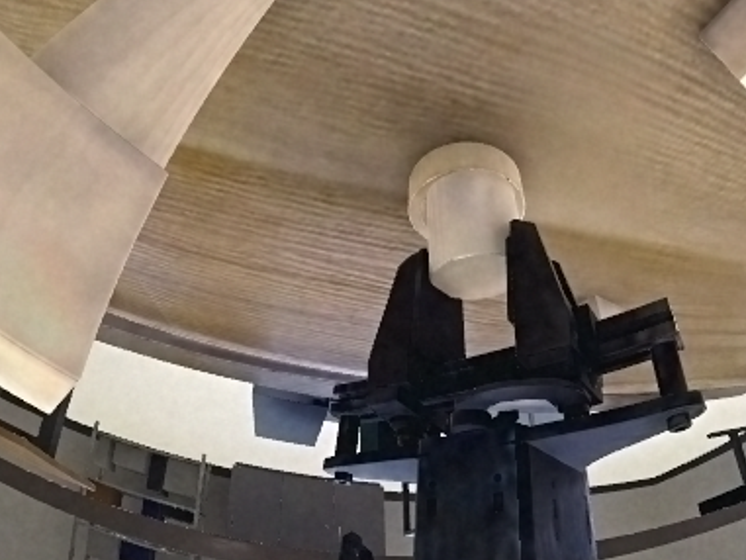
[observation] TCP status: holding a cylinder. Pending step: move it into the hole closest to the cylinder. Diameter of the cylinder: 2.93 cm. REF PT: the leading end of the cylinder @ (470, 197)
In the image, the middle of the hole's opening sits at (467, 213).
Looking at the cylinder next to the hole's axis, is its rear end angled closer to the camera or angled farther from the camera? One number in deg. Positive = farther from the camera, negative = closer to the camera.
8
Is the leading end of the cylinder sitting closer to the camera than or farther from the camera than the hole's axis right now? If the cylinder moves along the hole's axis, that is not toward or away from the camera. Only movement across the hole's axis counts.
closer
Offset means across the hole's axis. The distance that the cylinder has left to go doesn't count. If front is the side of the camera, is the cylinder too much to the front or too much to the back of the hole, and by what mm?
Too much to the front, 11 mm.
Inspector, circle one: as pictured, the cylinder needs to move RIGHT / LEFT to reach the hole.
Left
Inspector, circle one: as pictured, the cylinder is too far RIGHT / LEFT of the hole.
Right
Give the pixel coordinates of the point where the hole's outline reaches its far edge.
(469, 242)
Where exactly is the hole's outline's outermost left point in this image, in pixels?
(421, 216)
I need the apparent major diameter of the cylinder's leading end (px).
87 px
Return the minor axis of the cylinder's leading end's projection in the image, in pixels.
53 px
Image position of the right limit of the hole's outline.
(513, 209)
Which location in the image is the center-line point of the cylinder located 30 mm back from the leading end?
(479, 276)
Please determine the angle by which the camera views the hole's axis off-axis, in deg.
47°
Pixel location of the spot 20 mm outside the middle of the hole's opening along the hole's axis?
(470, 257)
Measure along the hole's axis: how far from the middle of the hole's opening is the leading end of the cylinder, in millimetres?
3 mm
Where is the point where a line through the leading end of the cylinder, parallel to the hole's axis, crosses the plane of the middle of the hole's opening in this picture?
(469, 190)
